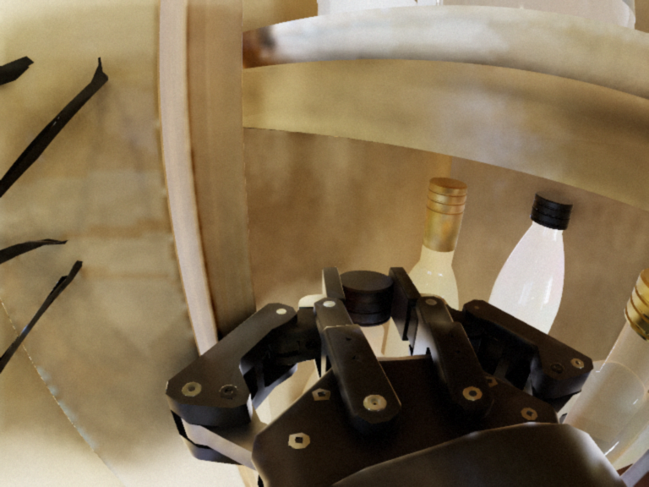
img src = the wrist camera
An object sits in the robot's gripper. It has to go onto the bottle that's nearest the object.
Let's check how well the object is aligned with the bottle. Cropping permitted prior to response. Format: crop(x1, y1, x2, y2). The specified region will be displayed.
crop(310, 250, 420, 360)
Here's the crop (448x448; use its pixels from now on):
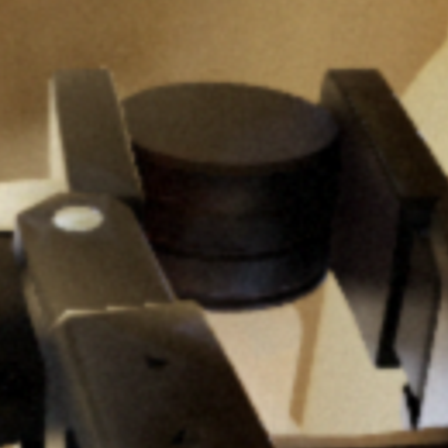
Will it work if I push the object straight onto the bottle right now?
Not yet. Swing the object's top 10° nearer to the camera, pivoting on its leading end. Move the object 4.2 mm nearer to the camera. Then push it straight on.
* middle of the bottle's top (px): (204, 322)
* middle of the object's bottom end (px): (214, 257)
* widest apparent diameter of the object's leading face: 234 px
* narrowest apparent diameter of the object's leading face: 104 px
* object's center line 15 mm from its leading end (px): (222, 149)
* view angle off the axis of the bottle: 50°
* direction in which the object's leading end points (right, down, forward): [-0.02, 0.97, 0.26]
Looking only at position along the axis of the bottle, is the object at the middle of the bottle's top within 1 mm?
no
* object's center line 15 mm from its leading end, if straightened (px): (224, 159)
